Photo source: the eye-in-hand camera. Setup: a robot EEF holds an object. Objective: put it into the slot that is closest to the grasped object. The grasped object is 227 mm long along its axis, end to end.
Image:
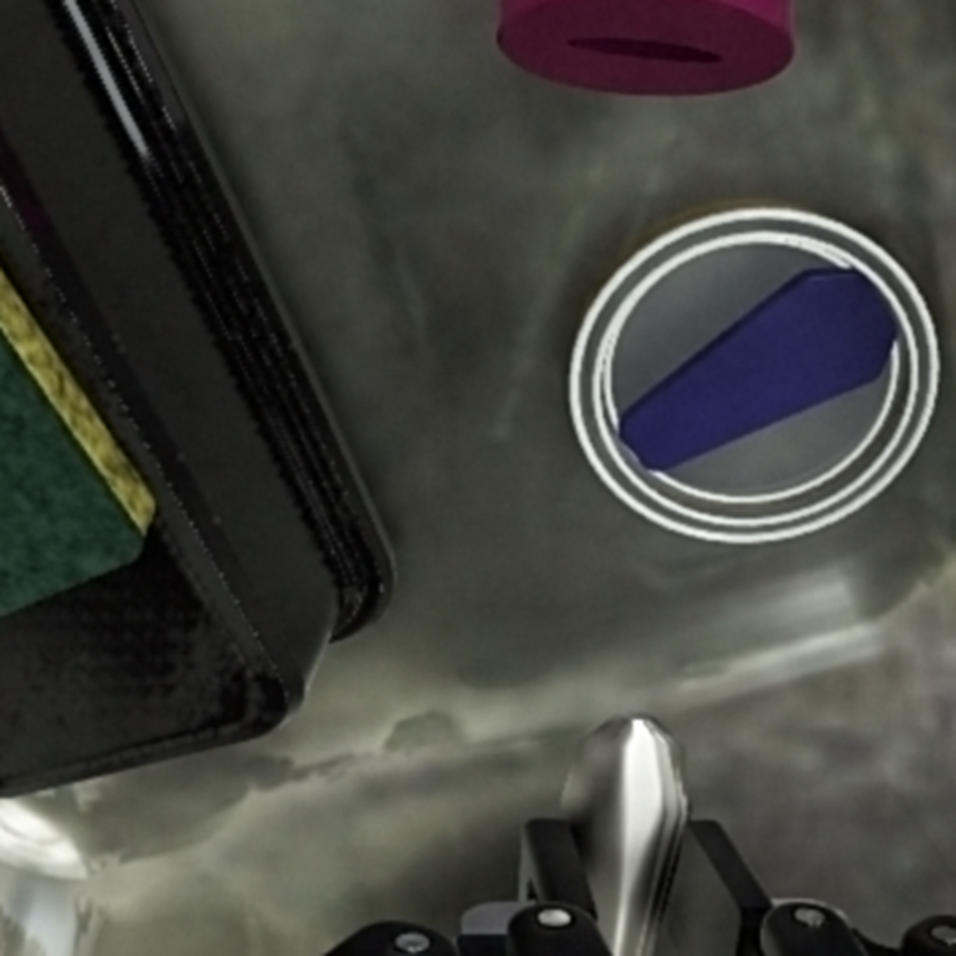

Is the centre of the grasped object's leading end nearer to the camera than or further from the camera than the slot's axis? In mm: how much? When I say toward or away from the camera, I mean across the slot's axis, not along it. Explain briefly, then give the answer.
Leading end at [636, 715], slot at [645, 49]
Gap along the axis ≈ 107.0 mm
Pushed straight in, it lands at [660, 61]
Its miss has a component of 11.3 px further from the camera
Scale that way ≈ 2.28 px/mm
Offset = 11.3 / 2.28 = 5.0 mm
Answer: further, 5.0 mm
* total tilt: 2°
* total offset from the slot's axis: 5.4 mm
